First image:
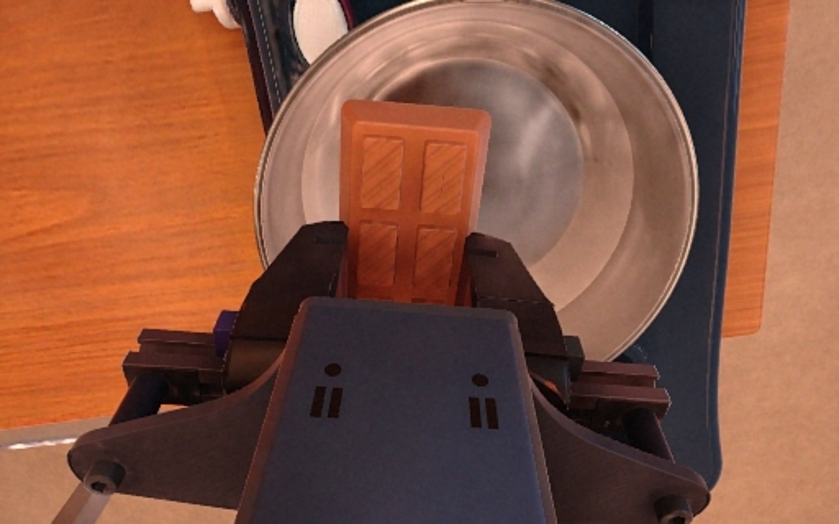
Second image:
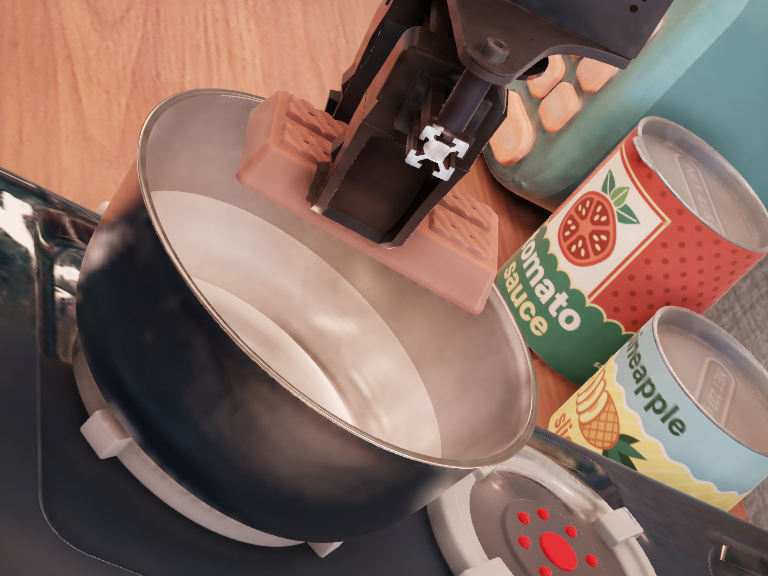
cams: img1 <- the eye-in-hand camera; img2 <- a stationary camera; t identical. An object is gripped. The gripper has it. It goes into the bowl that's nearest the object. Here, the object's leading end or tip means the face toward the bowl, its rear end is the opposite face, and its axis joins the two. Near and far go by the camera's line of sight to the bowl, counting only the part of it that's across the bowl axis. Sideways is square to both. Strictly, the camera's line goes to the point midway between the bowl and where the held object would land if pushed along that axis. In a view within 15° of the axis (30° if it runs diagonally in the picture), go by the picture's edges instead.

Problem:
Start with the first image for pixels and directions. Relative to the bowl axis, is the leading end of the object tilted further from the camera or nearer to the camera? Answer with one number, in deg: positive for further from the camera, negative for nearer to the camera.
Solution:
-4.9
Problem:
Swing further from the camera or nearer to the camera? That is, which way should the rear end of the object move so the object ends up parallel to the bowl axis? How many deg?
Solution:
4.9° nearer
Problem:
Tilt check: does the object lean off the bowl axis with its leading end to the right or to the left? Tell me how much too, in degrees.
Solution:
0.5° right
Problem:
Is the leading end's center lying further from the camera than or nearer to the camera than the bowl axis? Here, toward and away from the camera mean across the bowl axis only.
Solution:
Nearer
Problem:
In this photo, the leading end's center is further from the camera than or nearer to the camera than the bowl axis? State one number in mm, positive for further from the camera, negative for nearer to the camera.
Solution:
-2.3
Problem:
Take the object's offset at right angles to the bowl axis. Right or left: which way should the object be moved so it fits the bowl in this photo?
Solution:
right
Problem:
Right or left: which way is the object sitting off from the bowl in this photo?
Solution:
left
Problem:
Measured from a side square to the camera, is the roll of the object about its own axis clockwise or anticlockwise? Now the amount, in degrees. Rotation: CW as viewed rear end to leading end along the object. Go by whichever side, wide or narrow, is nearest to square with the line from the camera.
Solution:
1.3° clockwise
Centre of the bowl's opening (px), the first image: (474, 230)
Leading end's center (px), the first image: (406, 235)
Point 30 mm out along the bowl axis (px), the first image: (485, 278)
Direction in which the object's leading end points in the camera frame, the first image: [0.01, -0.48, 0.88]
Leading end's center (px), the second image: (363, 212)
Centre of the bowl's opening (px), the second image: (347, 269)
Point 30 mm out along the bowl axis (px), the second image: (425, 183)
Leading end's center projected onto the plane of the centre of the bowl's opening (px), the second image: (349, 228)
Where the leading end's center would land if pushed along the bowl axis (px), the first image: (407, 227)
